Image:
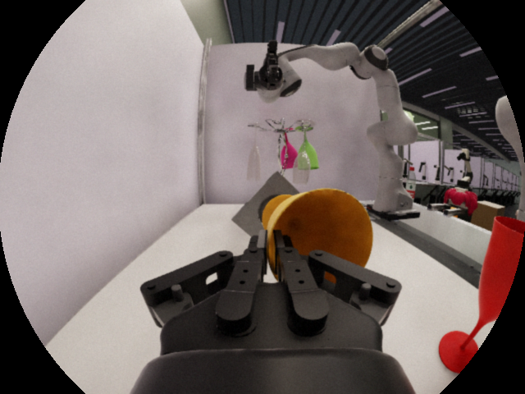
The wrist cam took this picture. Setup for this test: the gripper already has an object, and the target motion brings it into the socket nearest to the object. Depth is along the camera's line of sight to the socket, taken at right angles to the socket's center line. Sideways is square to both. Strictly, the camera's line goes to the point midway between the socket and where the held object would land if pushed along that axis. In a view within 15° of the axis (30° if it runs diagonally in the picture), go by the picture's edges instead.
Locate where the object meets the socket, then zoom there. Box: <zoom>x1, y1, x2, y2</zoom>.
<zoom>190, 160, 370, 340</zoom>
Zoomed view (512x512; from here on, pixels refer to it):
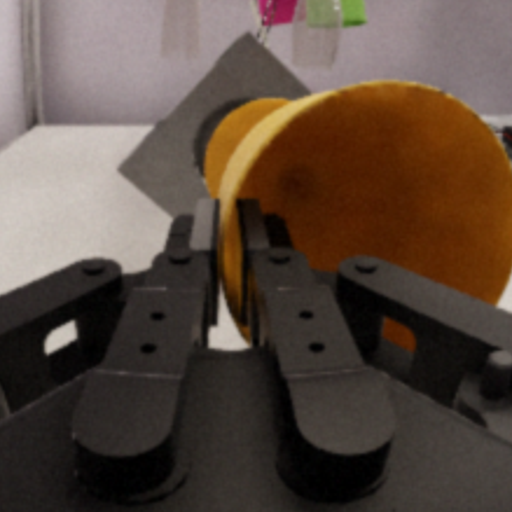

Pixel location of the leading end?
(272, 166)

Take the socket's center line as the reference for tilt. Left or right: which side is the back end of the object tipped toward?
Right

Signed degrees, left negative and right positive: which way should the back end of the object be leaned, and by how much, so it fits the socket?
-5°

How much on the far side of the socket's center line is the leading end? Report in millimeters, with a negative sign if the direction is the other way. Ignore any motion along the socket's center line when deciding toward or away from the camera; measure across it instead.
-10.9

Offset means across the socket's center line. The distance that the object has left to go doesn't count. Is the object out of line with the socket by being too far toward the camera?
Yes

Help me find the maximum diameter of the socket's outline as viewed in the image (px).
107 px

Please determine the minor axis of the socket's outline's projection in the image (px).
101 px

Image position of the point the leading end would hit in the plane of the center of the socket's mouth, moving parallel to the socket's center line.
(254, 131)

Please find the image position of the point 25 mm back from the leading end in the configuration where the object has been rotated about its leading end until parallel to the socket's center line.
(279, 181)

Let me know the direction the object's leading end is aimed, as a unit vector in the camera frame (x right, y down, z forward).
[-0.05, -0.01, 1.00]

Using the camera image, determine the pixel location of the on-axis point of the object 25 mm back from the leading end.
(280, 172)

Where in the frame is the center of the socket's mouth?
(246, 151)

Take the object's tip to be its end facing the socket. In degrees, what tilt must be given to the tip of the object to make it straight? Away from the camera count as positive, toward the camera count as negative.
-9°

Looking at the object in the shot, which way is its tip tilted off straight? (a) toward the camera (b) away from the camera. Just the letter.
b
